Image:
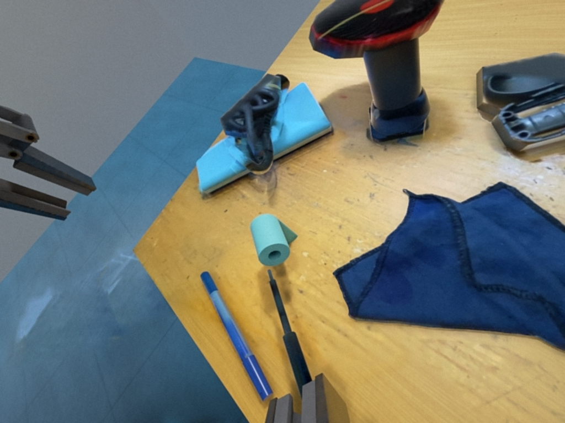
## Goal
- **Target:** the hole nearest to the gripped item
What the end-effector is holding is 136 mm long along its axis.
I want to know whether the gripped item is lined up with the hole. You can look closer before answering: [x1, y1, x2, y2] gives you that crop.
[230, 210, 330, 310]
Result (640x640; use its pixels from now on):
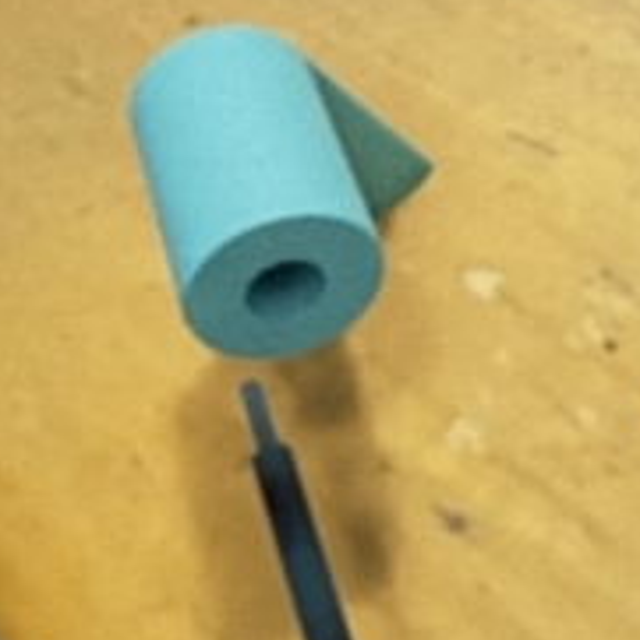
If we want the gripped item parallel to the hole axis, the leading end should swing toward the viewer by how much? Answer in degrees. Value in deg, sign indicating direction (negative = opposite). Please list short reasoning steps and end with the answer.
If it were straight, the gripped item would be seen about 52° from end-on
It's seen about 58° from end-on
Its tail end leans 58 - 52 = 6° away from the viewer, so its leading end points toward the viewer
Final answer: -6
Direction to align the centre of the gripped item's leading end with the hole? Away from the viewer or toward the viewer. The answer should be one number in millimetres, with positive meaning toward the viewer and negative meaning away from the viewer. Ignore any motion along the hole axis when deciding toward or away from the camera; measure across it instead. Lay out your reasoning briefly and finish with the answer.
Leading end at [249, 386], hole at [285, 289]
Gap along the axis ≈ 4.0 mm
Pushed straight in, it lands at [241, 359]
Its miss has a component of 51.9 px away from the viewer
Scale that way ≈ 5.73 px/mm
Offset = 51.9 / 5.73 = 9.1 mm
Final answer: 9.1
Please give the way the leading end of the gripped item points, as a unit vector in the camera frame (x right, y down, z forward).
[-0.30, -0.66, 0.69]
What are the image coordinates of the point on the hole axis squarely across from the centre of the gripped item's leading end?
[294, 316]
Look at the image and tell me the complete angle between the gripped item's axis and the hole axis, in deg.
5
